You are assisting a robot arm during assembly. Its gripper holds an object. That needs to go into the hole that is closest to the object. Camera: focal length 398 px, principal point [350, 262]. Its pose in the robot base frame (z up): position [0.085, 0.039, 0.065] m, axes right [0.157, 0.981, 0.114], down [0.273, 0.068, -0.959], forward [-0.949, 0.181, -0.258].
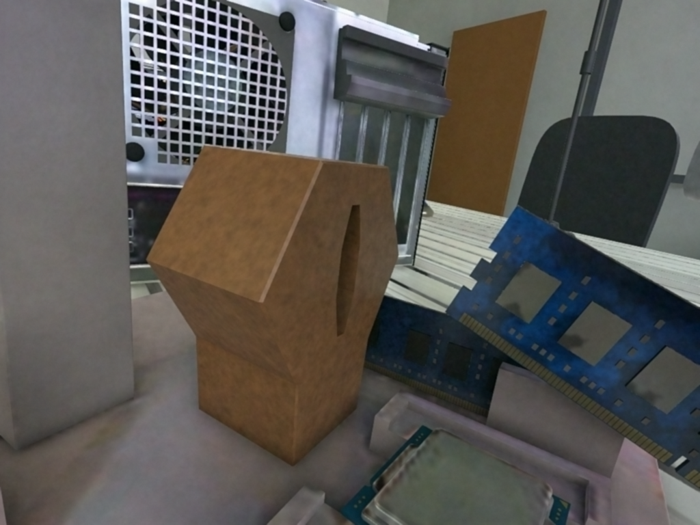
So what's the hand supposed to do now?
Swing the object's back end 19.4° up in the image and 9.9° closer to the camera, pivoting on its leading end. Move the object 10.8 mm down in the image and 3.2 mm closer to the camera. Then slide it straight in.
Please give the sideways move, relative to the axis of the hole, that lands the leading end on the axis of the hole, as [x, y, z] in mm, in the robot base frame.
[4.5, -3.9, -9.5]
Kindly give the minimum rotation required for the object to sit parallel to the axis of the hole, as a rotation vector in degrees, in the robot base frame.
[16, -14, -4]
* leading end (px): [479, 261]
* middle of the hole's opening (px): [348, 272]
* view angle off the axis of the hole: 61.1°
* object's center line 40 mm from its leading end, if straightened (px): [698, 311]
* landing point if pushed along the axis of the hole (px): [363, 235]
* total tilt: 21.7°
